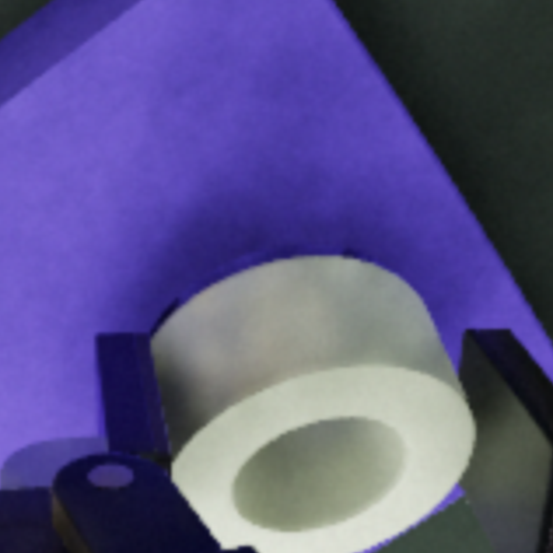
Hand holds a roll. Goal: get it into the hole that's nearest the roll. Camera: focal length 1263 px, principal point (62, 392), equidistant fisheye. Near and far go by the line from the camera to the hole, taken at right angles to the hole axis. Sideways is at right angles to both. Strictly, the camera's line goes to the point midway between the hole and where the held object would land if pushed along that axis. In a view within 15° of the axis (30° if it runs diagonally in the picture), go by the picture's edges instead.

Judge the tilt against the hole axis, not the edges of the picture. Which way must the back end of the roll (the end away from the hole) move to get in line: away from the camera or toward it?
Toward it
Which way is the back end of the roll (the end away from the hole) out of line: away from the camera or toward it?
Away from the camera
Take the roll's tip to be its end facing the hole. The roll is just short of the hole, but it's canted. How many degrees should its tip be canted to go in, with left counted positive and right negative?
+4°
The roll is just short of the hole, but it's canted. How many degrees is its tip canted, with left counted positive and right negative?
-4°
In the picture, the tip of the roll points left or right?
right
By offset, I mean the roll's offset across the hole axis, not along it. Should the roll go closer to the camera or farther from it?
Farther
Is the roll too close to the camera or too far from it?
Too close
